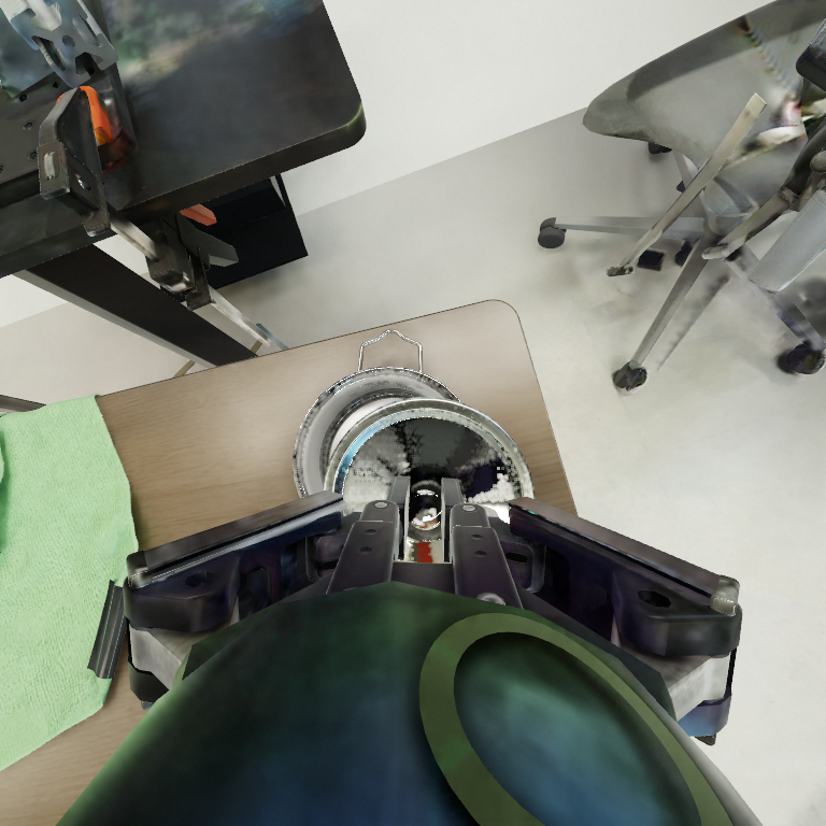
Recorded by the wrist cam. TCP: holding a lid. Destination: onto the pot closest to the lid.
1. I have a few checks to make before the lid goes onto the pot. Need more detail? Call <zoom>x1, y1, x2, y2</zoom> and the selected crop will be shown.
<zoom>190, 350, 640, 800</zoom>
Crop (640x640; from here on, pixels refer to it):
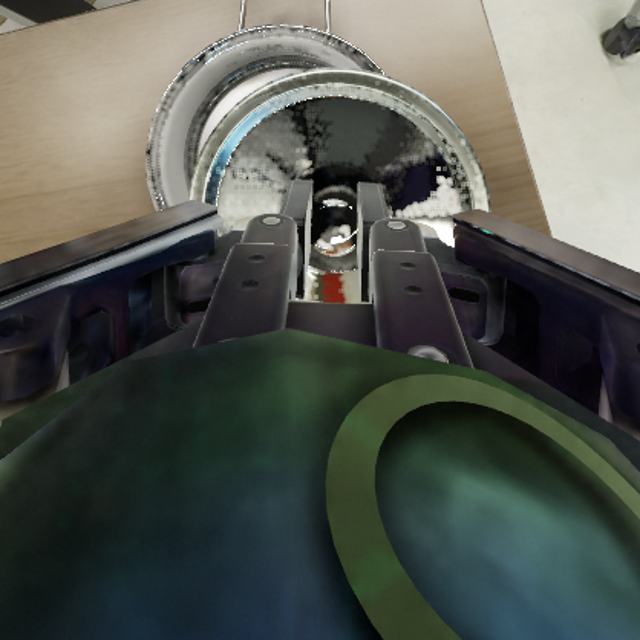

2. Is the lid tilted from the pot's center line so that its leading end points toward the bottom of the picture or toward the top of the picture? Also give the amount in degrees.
16° up

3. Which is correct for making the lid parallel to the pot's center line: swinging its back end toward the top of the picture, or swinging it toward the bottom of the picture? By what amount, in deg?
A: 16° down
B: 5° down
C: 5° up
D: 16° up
D

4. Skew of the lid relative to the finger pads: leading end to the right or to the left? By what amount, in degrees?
3° right

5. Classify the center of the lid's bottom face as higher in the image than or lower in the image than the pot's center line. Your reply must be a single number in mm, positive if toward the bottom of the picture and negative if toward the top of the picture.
+21

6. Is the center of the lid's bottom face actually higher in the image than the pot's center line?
no
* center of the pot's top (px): [277, 154]
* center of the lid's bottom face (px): [336, 215]
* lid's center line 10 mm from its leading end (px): [334, 226]
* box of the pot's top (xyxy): [146, 23, 414, 295]
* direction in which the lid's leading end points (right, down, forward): [0.09, -0.10, 0.99]
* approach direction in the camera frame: [0.08, 0.17, 0.98]

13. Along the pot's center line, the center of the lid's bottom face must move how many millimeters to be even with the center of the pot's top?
Hard to tell from nearly end-on: roughly 0 to 21 mm. A look from the side would help.
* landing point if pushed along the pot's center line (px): [337, 213]
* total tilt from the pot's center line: 16°
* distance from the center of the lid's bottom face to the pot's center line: 31 mm
